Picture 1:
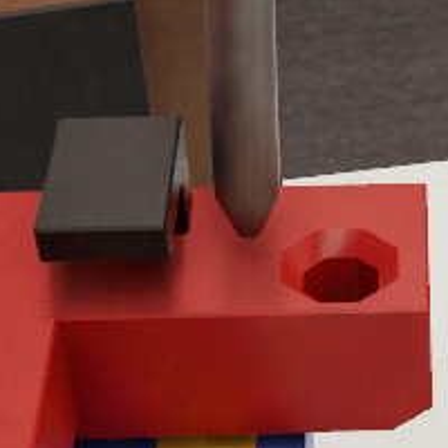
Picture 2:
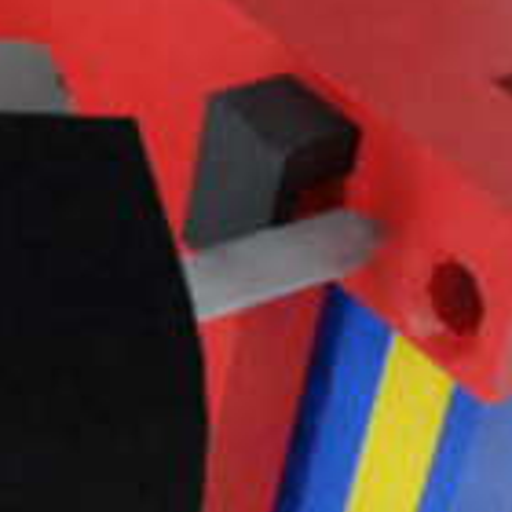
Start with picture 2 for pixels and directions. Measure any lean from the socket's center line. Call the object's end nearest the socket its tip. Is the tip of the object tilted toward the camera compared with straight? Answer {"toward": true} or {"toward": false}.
{"toward": false}

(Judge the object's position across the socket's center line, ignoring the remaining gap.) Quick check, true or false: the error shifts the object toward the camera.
False

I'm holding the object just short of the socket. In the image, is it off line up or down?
up

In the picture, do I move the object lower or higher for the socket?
Move it lower in the picture.

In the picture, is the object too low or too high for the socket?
It's too high in the picture.
